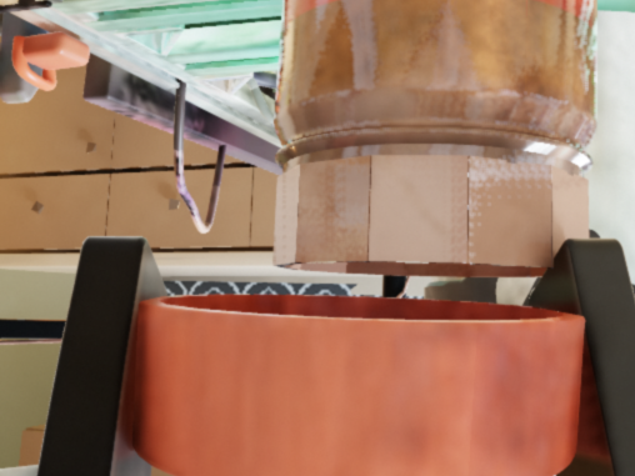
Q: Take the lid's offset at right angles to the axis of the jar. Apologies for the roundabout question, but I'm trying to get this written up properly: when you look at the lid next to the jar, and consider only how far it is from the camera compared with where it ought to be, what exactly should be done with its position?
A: Move it farther from the camera
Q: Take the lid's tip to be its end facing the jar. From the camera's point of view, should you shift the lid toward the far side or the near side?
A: The far side
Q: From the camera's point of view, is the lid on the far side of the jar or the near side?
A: The near side
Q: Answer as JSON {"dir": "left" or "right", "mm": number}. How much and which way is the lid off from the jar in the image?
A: {"dir": "left", "mm": 9.5}
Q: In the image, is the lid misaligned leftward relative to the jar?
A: Yes
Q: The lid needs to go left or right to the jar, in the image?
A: Right
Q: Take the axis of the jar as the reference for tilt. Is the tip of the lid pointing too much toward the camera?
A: Yes
